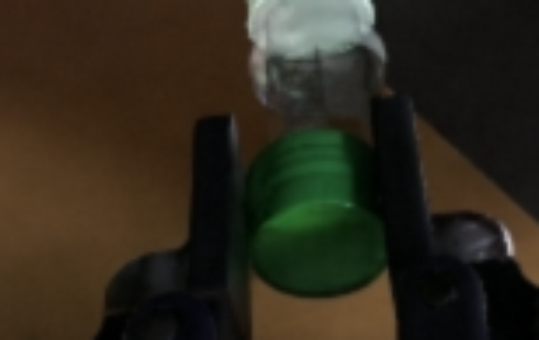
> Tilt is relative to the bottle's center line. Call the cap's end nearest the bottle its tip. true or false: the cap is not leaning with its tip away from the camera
false
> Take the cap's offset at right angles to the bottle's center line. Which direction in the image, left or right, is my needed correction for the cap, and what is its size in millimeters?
Right, 3.0 mm
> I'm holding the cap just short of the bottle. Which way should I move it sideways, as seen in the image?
Right.
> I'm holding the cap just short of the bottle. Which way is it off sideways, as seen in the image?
Left.
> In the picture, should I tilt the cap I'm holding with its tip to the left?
Yes
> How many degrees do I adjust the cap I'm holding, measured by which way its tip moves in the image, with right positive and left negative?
-3°
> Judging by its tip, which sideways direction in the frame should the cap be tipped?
Left
